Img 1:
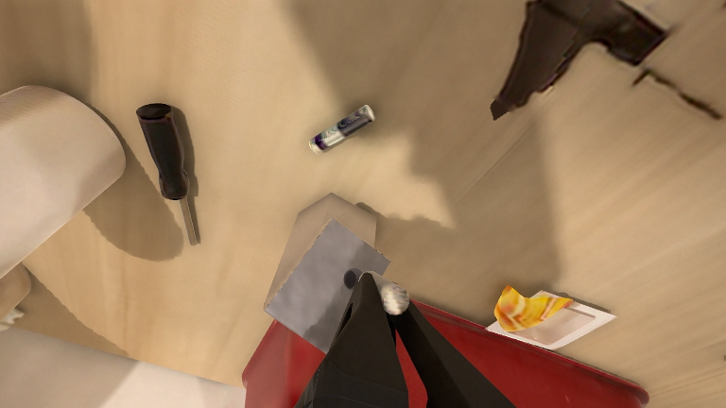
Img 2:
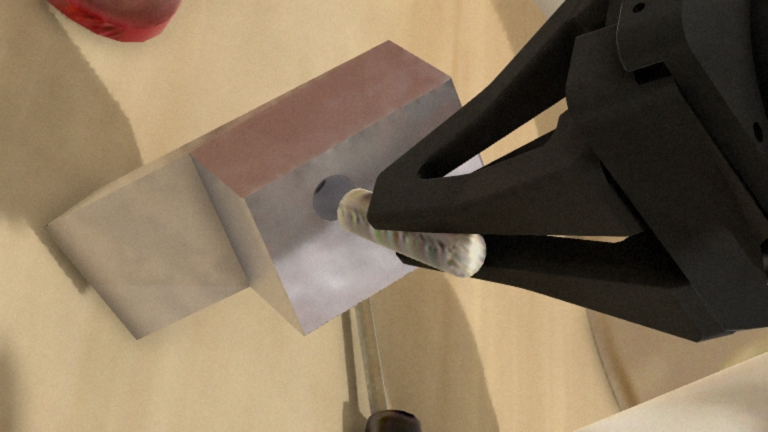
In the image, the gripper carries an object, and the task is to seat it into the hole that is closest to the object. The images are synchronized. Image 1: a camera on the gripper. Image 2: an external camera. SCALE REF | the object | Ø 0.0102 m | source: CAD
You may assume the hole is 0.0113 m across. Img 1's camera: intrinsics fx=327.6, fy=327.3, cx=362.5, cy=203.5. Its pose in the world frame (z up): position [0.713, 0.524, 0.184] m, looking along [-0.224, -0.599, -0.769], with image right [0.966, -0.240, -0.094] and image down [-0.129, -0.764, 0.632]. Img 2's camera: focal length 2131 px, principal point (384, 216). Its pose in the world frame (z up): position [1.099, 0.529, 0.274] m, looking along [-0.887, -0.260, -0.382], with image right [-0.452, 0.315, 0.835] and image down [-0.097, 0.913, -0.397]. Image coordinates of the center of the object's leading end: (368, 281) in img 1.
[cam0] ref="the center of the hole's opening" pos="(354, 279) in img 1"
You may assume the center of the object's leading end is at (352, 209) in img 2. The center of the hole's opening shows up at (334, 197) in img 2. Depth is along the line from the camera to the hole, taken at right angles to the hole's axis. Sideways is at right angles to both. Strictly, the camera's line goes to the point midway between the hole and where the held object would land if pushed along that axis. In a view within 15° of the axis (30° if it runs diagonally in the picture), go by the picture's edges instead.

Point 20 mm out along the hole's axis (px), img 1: (365, 278)
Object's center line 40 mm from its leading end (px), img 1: (393, 298)
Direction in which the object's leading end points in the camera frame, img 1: [-0.21, 0.07, 0.98]
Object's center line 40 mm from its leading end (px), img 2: (457, 250)
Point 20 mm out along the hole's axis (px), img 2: (372, 226)
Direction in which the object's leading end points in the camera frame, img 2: [-0.56, -0.22, 0.80]
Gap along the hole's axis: 14.5 mm
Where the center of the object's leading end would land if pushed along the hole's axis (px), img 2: (326, 188)
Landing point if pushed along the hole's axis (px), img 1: (360, 281)
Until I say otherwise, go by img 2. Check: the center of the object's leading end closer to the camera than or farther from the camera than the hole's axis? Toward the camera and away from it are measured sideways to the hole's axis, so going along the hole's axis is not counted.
Closer
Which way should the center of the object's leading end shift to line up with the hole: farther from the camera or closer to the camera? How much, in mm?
Farther, 3.5 mm
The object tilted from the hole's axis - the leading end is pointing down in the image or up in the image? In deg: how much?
Down, 9 degrees
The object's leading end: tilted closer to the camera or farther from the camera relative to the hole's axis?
Closer
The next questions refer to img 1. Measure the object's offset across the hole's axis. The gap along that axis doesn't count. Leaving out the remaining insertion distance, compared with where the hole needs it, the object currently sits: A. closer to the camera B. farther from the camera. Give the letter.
B
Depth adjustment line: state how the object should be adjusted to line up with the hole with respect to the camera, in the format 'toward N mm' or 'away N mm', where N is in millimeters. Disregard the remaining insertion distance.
toward 3.3 mm
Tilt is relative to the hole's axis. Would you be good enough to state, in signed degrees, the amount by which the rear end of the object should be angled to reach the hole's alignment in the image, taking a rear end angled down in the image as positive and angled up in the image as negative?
-9°
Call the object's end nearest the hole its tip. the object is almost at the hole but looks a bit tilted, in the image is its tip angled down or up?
its tip is angled up.
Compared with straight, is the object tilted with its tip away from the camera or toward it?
It's tilted with its tip away from the camera.
